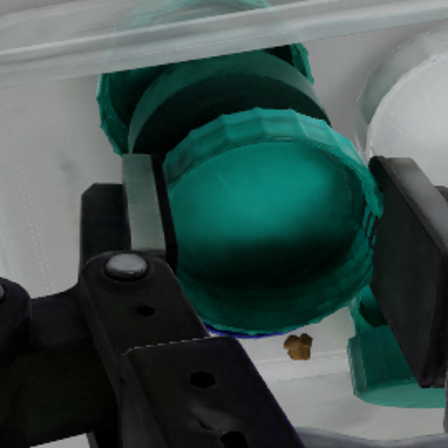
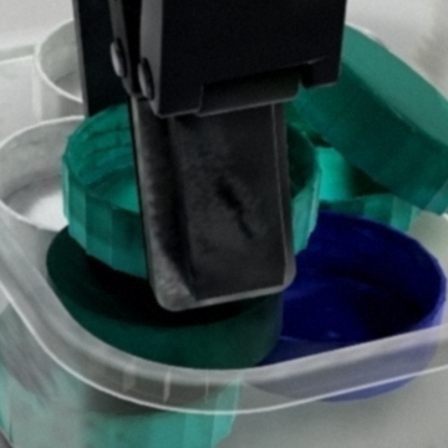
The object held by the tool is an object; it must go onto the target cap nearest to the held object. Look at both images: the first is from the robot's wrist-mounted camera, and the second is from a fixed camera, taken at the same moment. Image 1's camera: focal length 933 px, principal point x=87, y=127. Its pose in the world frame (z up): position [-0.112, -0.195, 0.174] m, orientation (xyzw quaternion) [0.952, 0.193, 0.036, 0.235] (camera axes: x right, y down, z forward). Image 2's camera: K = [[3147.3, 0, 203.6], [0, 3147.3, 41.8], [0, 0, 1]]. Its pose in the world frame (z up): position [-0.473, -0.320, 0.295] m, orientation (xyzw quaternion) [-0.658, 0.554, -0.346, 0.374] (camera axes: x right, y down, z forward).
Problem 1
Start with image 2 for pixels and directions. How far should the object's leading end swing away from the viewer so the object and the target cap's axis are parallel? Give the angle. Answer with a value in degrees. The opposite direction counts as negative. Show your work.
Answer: Leading end at x=189, y=222
10 mm back along its center line: x=191, y=167
If it were straight, that would be at x=191, y=168
The difference has a component of 0.4 px away from the viewer
At about 3.29 px/mm, that's 0.4 / 3.29 = 0.1 mm
Its back end leans asin(0.1 / 10) = 1° that way, so its leading end points toward the viewer
Answer: 1
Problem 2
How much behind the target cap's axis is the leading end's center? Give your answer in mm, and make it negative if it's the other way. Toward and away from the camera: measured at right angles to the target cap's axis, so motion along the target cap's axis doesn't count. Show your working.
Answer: Image 2: leading end at x=189, y=222, target cap at x=165, y=260
Image 1: leading end at x=257, y=203, target cap at x=234, y=168
Let g be the gap along the axis, d the offset away from image 2's camera, and s the offset to the right in image 2
s ≈ 3.5 mm
In image 2 it looks 6.2 mm out along the axis: 0.84 g + 0.54 d = 6.2
In image 1 it looks 2.6 mm across the axis (right is positive): 0.86 d - 0.51 s = 2.6
Solving: g = 4.1 mm, d = 5.1 mm
Answer: 5.1
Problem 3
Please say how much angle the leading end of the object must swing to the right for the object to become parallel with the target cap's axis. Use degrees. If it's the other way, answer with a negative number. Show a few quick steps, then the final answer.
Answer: Leading end at x=189, y=222
10 mm back along its center line: x=191, y=167
If it were straight, that would be at x=191, y=168
The difference has a component of 0.2 px to the right
At about 6.38 px/mm, that's 0.2 / 6.38 = 0.0 mm
Its back end leans asin(0.0 / 10) = 0° that way
Answer: 0
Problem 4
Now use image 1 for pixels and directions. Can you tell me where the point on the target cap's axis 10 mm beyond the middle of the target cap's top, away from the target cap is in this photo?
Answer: x=240, y=197
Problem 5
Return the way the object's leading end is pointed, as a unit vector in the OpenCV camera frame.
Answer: [0.01, -0.47, 0.88]
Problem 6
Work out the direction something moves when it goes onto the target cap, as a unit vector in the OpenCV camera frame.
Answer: [0.02, -0.46, 0.89]
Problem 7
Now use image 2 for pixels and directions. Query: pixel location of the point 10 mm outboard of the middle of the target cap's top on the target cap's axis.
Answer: x=167, y=206
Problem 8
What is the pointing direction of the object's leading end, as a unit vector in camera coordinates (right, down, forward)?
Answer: [-0.05, 0.88, 0.47]
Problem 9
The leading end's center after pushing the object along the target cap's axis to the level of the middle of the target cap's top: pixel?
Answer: x=188, y=244
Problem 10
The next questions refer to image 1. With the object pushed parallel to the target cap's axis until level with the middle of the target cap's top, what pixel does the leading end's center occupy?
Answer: x=253, y=191
